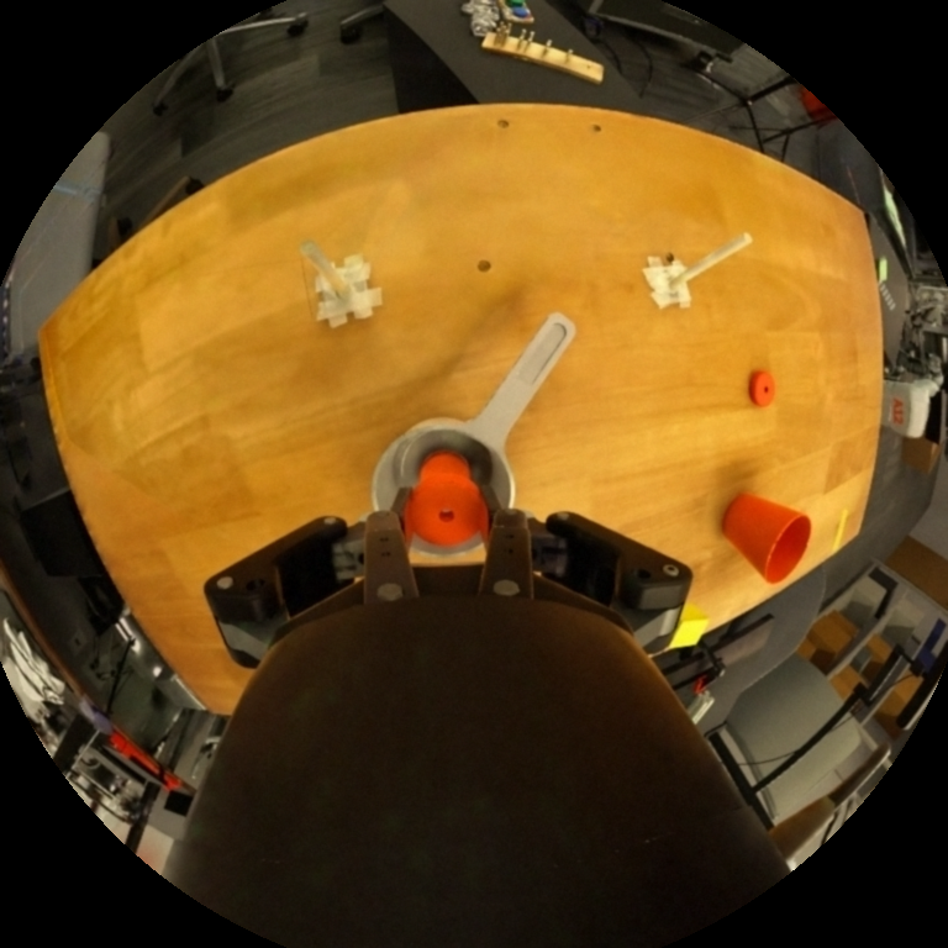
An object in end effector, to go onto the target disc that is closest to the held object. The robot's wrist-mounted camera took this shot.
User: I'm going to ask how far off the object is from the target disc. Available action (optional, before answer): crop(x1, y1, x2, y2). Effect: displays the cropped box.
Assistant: crop(350, 380, 530, 560)
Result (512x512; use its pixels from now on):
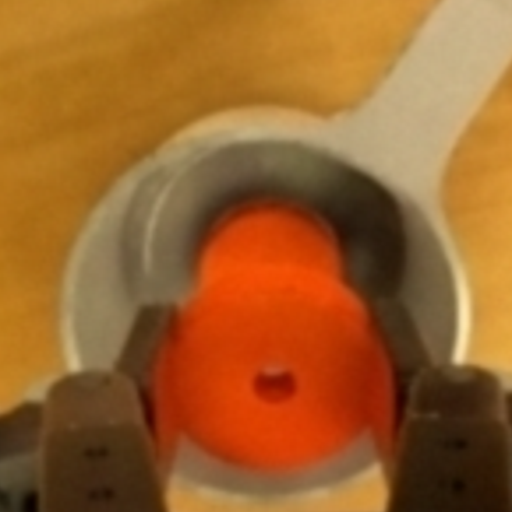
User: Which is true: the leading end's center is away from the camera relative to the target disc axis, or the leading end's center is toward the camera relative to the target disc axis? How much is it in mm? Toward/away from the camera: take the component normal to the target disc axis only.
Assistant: Toward, 12.2 mm
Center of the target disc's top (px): (270, 276)
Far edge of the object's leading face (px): (277, 441)
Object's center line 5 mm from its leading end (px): (273, 370)
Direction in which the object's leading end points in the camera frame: [-0.09, -0.43, 0.90]
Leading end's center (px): (272, 356)
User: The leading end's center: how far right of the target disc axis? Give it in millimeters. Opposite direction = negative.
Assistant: -0.4
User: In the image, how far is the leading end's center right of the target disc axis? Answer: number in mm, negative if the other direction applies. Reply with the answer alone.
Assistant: -0.4
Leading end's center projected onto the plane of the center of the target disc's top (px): (266, 229)
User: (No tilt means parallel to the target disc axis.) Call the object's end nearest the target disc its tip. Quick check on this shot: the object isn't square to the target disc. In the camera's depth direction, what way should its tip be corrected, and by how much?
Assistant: Away from the camera, 7°
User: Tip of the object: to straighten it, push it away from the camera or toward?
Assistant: Away
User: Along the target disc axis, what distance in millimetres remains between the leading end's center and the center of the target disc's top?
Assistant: Hard to tell from this far: probably 70 to 96 mm. A closer look would settle it.
